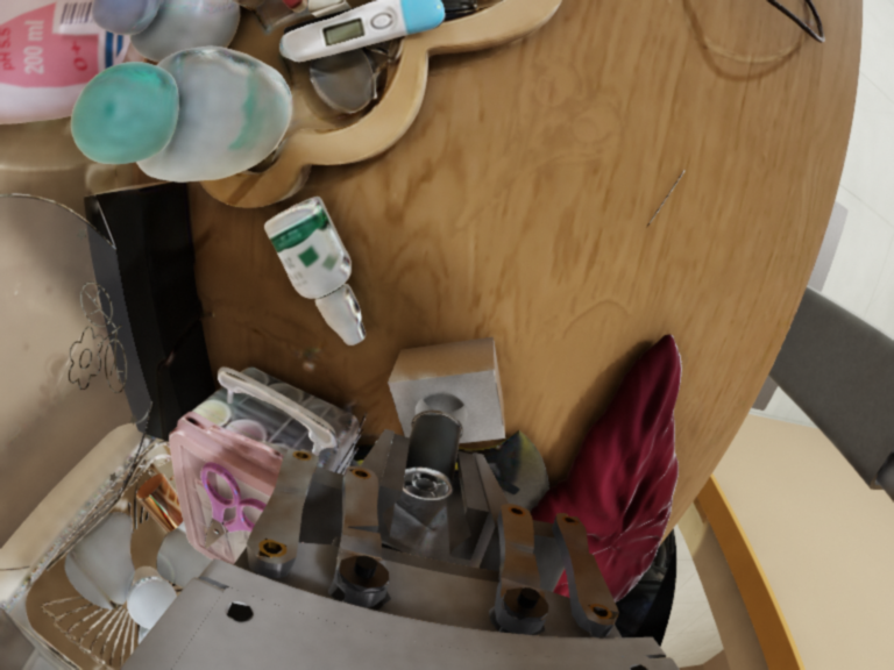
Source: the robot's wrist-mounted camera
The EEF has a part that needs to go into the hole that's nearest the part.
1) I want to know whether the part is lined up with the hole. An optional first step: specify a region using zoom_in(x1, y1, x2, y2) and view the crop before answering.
zoom_in(370, 340, 540, 510)
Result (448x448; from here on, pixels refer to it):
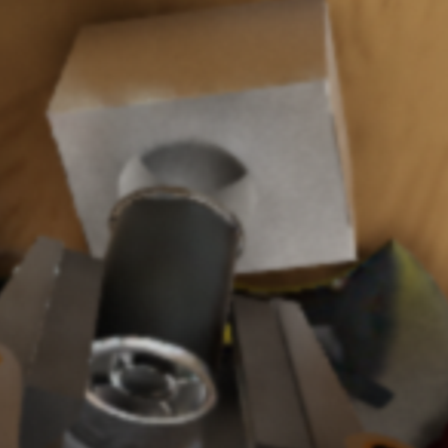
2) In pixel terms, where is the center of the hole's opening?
[187, 196]
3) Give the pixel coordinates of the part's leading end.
[176, 232]
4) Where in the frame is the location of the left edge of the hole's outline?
[118, 184]
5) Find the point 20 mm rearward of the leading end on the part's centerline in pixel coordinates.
[157, 320]
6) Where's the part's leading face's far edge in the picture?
[170, 274]
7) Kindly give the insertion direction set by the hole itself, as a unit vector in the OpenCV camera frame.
[0.08, -0.41, 0.91]
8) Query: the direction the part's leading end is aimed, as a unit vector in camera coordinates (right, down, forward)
[0.14, -0.60, 0.79]
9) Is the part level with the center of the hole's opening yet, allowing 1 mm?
no
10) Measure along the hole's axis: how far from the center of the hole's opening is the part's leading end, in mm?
10.8 mm
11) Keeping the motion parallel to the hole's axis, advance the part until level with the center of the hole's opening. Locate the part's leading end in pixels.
[182, 198]
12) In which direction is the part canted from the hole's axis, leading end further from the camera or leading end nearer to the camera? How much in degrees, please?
nearer, 12.6 degrees
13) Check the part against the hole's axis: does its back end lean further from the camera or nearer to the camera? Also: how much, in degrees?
further, 12.6 degrees
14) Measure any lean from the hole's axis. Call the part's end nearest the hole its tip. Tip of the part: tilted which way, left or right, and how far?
1.7° to the right
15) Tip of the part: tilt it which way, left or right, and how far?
1.7° to the left
